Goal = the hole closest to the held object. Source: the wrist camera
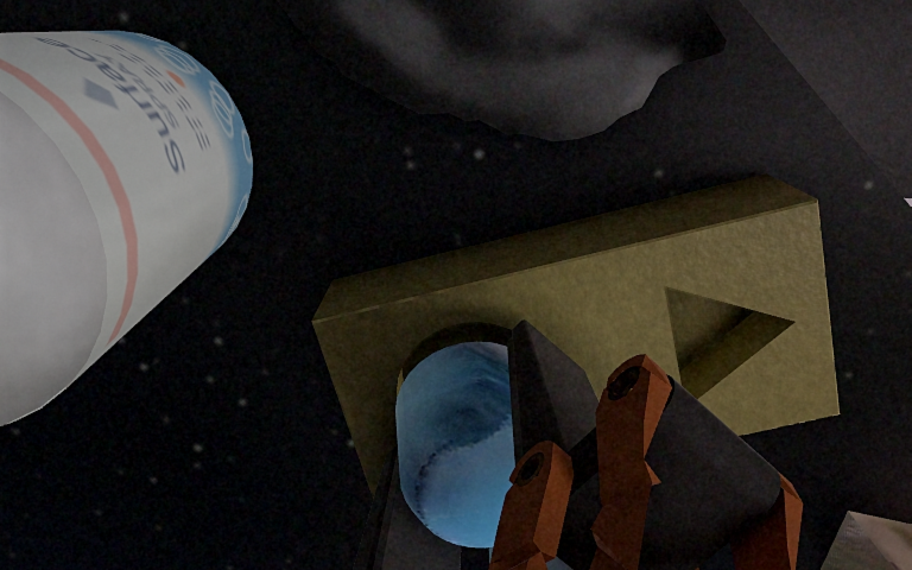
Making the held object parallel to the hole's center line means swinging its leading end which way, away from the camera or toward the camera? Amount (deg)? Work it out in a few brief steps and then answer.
Leading end at (472, 408)
30 mm back along its center line: (489, 489)
If it were straight, that would be at (474, 476)
The difference has a component of 14.5 px away from the camera
At about 4.01 px/mm, that's 14.5 / 4.01 = 3.6 mm
Its back end leans asin(3.6 / 30) = 7° that way, so its leading end points toward the camera
Answer: 7 degrees away
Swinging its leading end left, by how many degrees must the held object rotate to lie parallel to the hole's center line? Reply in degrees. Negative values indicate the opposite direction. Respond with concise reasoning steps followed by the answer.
Leading end at (472, 408)
30 mm back along its center line: (489, 489)
If it were straight, that would be at (474, 476)
The difference has a component of 14.9 px right
At about 4.68 px/mm, that's 14.9 / 4.68 = 3.2 mm
Its back end leans asin(3.2 / 30) = 6° that way, so its leading end points left
Answer: -6
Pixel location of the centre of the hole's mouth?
(474, 394)
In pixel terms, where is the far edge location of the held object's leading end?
(473, 469)
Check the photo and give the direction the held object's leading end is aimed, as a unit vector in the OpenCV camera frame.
[-0.10, -0.44, 0.89]
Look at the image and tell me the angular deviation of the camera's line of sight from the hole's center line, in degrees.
28
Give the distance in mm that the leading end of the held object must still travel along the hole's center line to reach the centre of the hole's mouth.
7.6 mm
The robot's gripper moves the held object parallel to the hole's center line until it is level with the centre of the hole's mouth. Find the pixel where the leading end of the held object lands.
(472, 394)
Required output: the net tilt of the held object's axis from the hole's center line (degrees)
9
